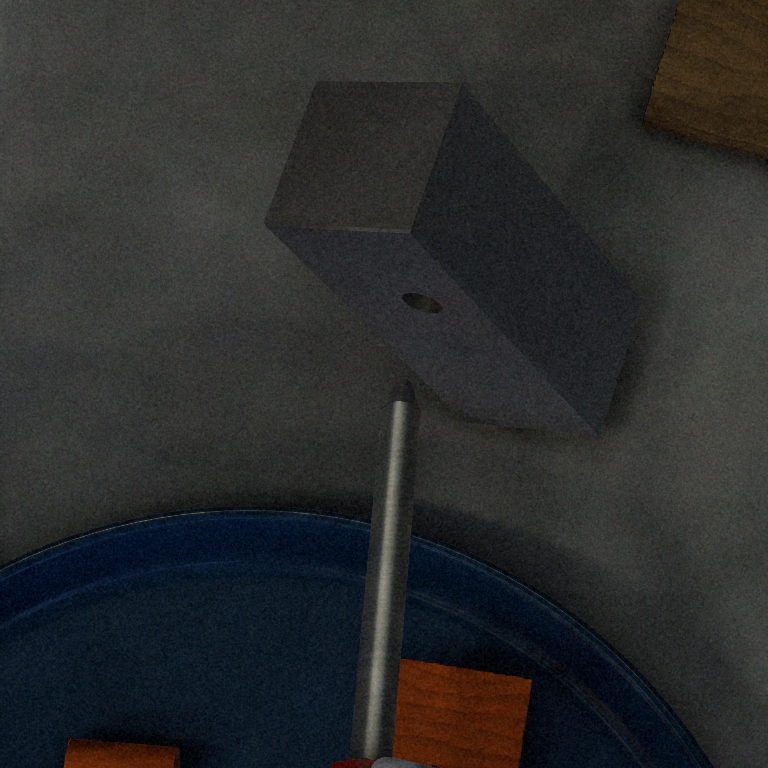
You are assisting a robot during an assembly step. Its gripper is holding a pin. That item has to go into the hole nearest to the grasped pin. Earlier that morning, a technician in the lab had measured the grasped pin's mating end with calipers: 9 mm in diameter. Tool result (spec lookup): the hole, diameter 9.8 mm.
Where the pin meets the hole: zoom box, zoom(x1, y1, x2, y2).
zoom(320, 190, 630, 500)
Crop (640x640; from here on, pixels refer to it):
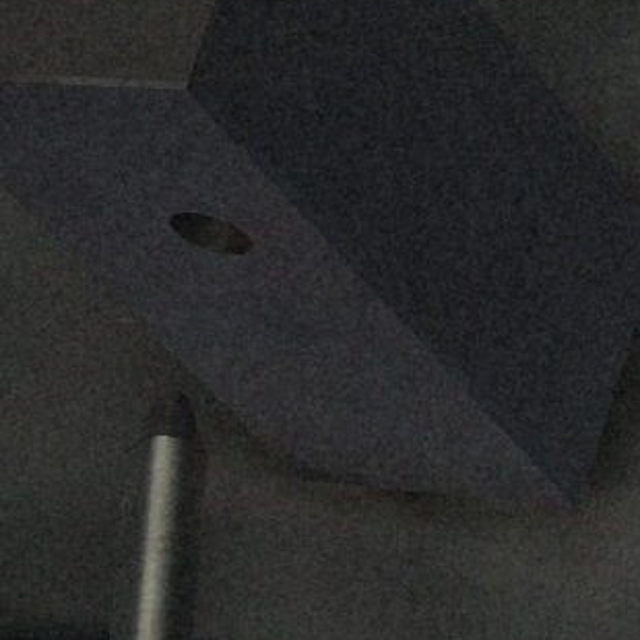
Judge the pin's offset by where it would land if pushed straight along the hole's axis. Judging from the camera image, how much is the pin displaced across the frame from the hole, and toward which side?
1.9 mm toward the right
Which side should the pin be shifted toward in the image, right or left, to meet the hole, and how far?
Left, 1.9 mm
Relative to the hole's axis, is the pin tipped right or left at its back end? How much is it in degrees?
Right, 11.8 degrees
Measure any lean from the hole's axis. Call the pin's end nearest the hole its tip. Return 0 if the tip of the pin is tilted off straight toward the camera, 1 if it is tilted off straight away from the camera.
1
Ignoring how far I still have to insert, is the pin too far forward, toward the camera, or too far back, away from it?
It's too far forward.
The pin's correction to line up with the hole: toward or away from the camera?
Away
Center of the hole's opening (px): (211, 233)
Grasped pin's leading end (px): (173, 397)
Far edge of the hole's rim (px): (206, 248)
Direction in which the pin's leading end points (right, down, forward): [0.08, -0.85, 0.52]
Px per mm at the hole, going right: 8.9
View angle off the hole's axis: 68.3 degrees
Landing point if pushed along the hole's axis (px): (228, 235)
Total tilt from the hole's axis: 17.1 degrees
